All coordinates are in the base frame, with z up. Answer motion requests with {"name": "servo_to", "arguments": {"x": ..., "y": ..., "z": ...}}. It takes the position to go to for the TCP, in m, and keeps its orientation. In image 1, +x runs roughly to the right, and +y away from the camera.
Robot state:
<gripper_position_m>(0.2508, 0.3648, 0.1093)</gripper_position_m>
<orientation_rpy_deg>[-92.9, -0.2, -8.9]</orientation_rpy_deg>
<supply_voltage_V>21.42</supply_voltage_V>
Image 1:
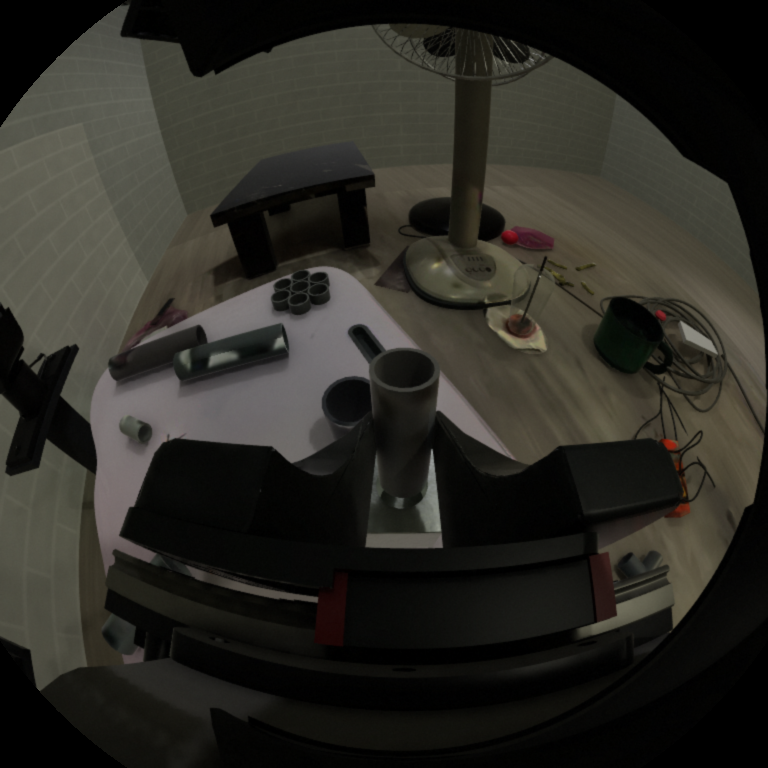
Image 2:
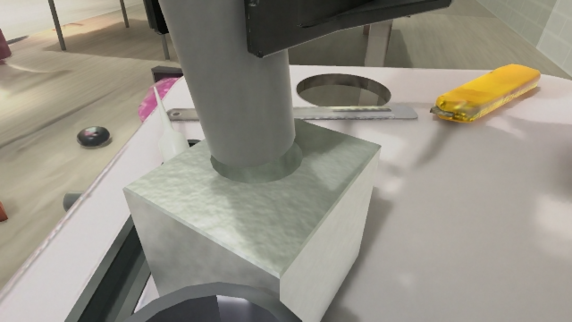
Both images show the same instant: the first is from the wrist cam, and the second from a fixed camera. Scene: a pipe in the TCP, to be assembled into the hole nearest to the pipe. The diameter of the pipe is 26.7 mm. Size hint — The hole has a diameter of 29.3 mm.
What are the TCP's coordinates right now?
(0.2508, 0.3648, 0.1093)
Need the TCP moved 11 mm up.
{"name": "servo_to", "arguments": {"x": 0.2508, "y": 0.3648, "z": 0.1203}}
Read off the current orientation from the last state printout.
[-92.9, -0.2, -8.9]
